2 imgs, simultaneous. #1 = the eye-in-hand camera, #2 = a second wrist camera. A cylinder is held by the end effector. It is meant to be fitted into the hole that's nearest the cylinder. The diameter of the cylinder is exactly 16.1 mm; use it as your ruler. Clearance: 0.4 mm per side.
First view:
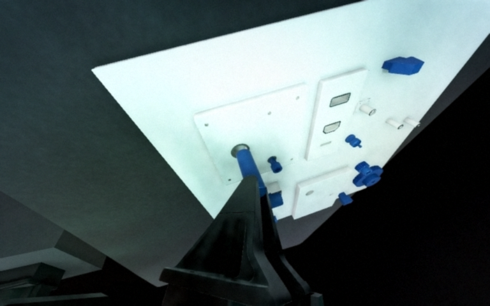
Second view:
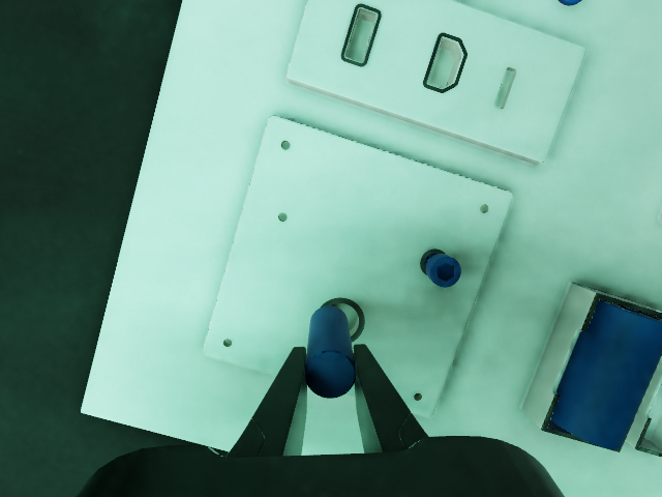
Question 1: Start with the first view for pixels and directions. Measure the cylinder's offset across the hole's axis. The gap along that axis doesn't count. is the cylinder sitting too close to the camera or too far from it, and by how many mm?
too close to the camera, 5.8 mm
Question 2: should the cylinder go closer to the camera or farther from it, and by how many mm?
farther from the camera, 5.8 mm
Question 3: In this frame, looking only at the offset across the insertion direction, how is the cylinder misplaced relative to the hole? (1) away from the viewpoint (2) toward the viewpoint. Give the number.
2
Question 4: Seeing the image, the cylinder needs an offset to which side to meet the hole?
The left
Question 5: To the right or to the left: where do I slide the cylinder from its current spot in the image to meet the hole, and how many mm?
To the left, 1.9 mm
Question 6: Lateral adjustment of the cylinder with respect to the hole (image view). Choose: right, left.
Left
